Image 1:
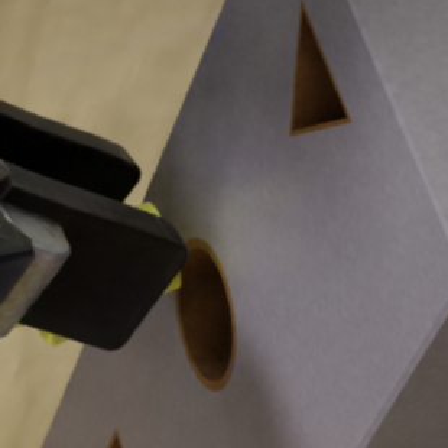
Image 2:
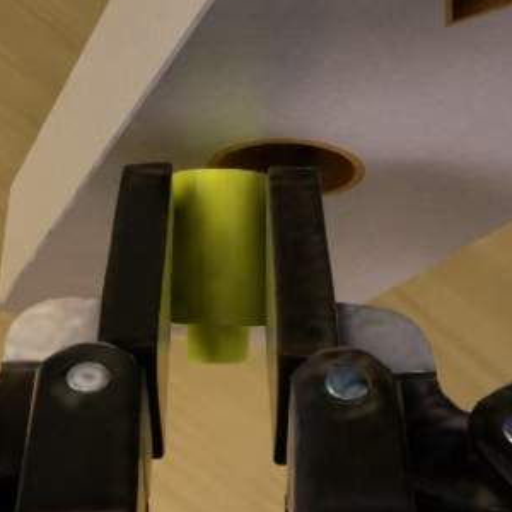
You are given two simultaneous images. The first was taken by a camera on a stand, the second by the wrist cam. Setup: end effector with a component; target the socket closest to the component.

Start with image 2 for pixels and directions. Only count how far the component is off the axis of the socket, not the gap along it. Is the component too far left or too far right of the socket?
left

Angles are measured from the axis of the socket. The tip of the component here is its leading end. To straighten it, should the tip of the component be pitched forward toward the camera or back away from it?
The tip should be pitched back away from the camera.

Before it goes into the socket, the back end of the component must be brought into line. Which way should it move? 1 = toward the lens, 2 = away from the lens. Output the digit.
1

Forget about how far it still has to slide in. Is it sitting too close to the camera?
Yes
